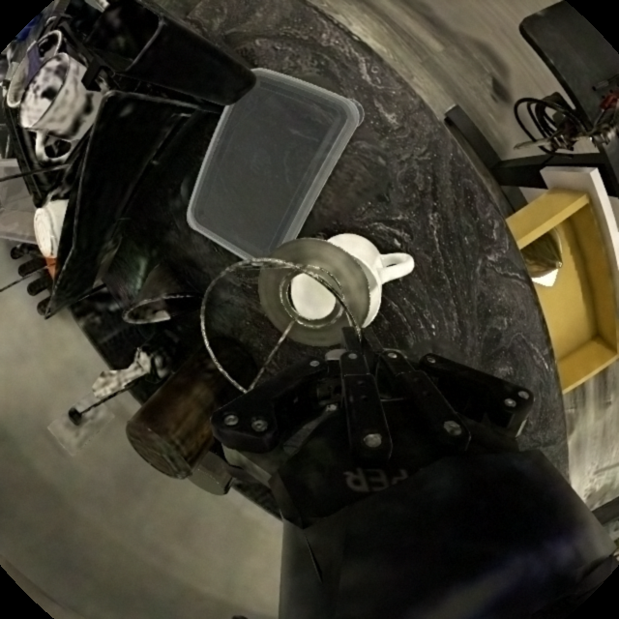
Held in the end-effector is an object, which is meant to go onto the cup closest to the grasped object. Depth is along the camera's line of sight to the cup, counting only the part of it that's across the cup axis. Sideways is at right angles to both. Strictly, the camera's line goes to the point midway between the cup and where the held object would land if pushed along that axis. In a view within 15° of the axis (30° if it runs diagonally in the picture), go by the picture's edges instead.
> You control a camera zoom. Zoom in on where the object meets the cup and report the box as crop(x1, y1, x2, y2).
crop(190, 170, 440, 420)
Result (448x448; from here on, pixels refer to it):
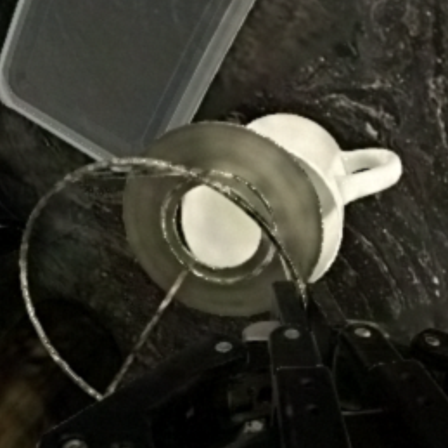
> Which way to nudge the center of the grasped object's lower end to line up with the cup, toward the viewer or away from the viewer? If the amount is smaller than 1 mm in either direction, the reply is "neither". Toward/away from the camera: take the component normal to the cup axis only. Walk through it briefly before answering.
Leading end at [217, 226], cup at [258, 224]
Gap along the axis ≈ 3.7 mm
Pushed straight on, it lands at [219, 222]
Its miss has a component of 18.7 px away from the viewer
Scale that way ≈ 1.88 px/mm
Offset = 18.7 / 1.88 = 9.9 mm
Final answer: Toward
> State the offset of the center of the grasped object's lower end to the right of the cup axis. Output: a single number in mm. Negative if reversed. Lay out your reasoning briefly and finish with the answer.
Leading end at [217, 226], cup at [258, 224]
Gap along the axis ≈ 3.7 mm
Pushed straight on, it lands at [219, 222]
Its miss has a component of 34.0 px to the left
Scale that way ≈ 2.11 px/mm
Offset = 34.0 / 2.11 = 16.1 mm
Final answer: -16.1
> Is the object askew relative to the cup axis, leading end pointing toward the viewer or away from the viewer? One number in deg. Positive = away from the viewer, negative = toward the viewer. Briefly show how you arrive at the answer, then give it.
If it were straight, the object would be seen about 29° from end-on
It's seen about 29° from end-on
Its tail end leans 29 - 29 = 0°
Final answer: 0
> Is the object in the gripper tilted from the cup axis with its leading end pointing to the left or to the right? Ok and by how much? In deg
1° right
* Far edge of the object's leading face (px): [175, 298]
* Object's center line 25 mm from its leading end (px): [200, 248]
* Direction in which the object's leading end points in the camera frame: [0.30, -0.43, 0.85]
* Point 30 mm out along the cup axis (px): [243, 253]
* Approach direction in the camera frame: [0.28, -0.44, 0.85]
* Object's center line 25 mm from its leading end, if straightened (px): [201, 249]
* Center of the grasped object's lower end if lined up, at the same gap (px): [257, 227]
